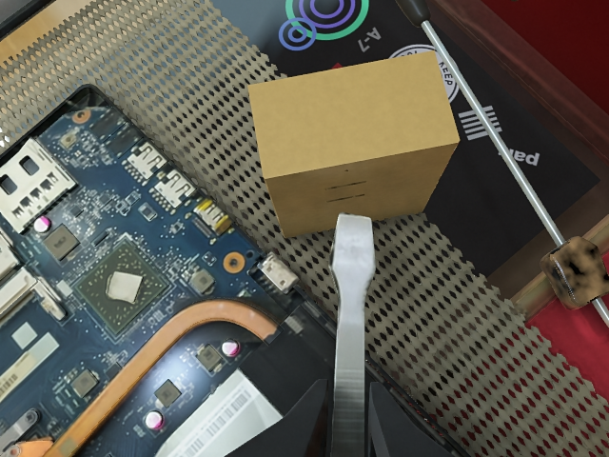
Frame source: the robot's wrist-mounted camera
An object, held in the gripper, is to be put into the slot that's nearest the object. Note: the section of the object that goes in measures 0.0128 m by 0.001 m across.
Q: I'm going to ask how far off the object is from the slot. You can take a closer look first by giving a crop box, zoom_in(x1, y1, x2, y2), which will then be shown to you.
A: zoom_in(230, 110, 510, 390)
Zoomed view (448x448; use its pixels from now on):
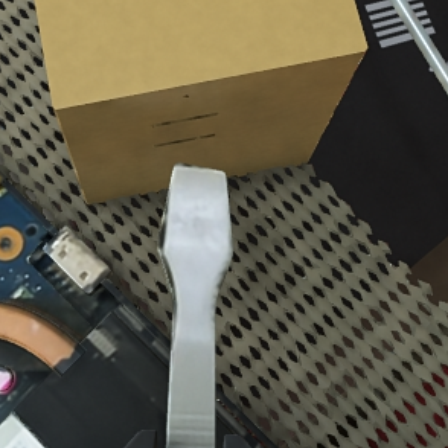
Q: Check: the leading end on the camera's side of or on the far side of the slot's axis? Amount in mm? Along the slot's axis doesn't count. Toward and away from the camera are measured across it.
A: 3.6 mm to the camera's side
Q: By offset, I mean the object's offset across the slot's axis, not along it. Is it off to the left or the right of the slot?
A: right
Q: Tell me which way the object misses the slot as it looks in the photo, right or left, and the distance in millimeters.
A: Right, 0.8 millimeters
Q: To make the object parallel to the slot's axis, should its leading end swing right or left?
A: Left
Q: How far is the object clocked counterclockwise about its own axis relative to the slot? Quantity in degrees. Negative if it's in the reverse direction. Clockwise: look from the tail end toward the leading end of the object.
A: -7
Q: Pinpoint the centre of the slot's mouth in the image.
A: [185, 119]
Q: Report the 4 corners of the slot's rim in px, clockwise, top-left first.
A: [151, 124], [218, 112], [218, 115], [151, 127]
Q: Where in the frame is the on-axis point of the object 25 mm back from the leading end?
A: [195, 294]
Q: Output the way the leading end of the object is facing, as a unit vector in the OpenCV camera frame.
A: [0.05, -0.96, 0.27]
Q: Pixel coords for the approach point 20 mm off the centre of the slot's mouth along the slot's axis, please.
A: [206, 216]
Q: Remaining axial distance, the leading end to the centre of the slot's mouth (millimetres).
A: 10.6 mm
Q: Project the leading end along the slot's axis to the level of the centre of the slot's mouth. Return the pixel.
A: [188, 112]
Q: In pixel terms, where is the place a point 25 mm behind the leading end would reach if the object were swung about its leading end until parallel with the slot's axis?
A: [226, 292]
